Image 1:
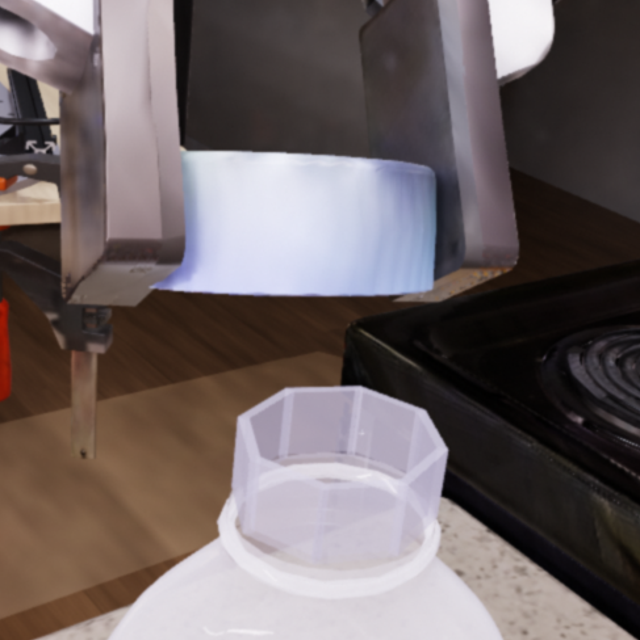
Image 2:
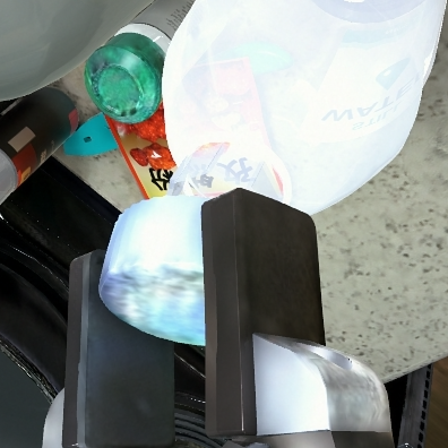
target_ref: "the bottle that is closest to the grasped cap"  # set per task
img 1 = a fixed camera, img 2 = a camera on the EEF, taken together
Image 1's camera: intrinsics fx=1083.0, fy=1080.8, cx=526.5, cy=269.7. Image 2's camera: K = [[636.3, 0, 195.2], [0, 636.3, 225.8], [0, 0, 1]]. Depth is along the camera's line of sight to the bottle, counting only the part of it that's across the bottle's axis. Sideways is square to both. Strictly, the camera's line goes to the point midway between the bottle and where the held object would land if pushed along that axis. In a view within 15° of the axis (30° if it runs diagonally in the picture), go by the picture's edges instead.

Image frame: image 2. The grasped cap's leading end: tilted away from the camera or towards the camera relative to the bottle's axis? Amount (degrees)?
Towards, 12 degrees

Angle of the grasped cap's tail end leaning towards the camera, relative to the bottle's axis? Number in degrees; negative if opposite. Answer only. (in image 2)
-12

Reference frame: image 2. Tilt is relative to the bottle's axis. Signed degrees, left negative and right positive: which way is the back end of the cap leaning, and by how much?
+15°

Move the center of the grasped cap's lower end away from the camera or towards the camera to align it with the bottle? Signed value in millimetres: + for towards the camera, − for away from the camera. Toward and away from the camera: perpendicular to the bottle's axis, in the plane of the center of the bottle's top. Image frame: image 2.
-14

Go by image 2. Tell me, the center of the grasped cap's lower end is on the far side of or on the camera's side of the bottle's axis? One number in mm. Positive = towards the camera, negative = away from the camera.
14
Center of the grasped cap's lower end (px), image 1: [285, 286]
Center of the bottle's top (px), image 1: [343, 433]
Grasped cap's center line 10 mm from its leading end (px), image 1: [287, 197]
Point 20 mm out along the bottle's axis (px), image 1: [360, 294]
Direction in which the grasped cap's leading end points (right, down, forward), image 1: [-0.04, 1.00, 0.04]
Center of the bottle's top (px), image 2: [215, 217]
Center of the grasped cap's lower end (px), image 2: [198, 245]
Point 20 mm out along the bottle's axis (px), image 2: [184, 272]
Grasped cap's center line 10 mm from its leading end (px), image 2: [189, 290]
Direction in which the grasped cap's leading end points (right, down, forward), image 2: [0.17, -0.82, 0.54]
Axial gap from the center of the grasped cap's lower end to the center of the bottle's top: 25 mm
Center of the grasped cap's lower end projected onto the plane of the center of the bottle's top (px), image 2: [238, 175]
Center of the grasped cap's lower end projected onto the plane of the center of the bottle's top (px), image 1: [266, 474]

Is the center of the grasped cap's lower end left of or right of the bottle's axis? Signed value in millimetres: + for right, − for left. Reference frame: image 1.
-9

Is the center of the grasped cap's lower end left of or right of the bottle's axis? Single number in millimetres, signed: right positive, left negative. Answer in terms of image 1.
-9
